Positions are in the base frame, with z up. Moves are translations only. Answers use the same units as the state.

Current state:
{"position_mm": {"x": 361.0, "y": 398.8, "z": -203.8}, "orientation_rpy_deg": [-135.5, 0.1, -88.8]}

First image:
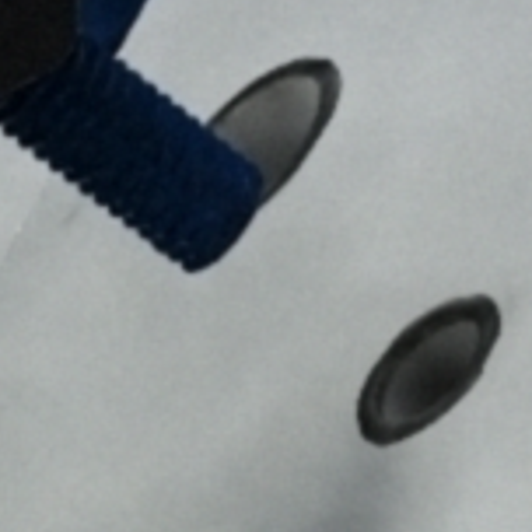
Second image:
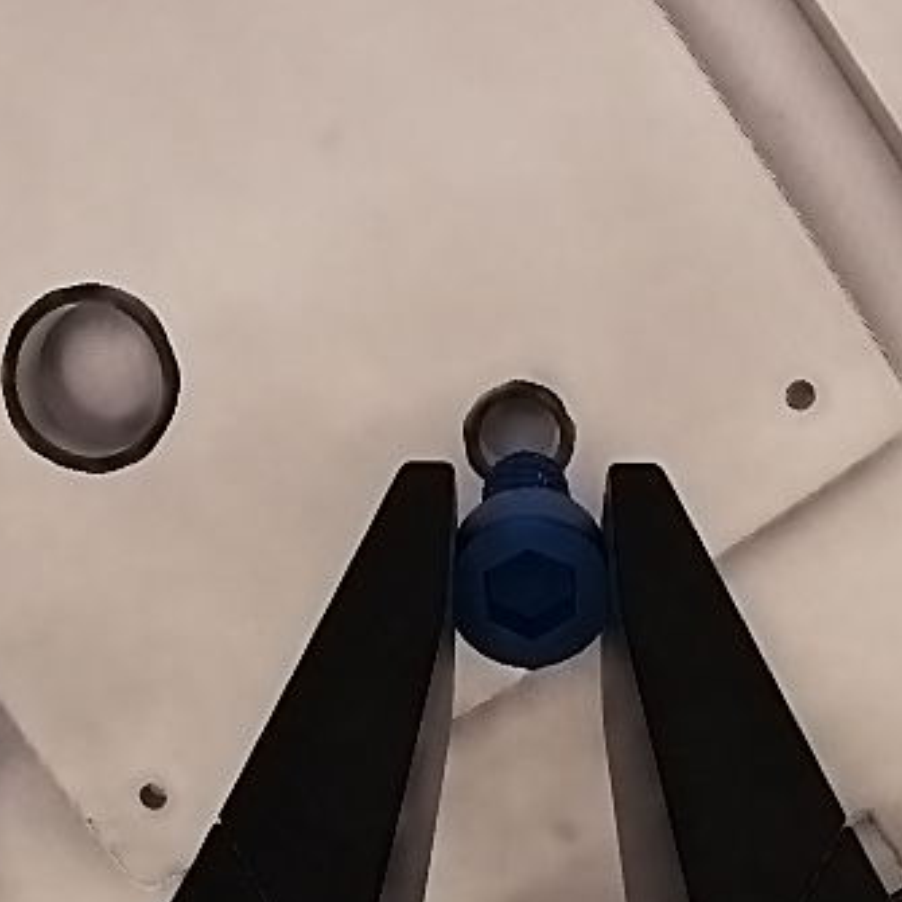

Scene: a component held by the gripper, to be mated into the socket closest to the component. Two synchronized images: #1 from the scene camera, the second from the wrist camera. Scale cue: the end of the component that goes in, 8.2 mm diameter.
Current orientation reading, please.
[-135.5, 0.1, -88.8]

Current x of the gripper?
361.0 mm

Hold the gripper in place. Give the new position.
{"x": 361.0, "y": 398.8, "z": -203.8}
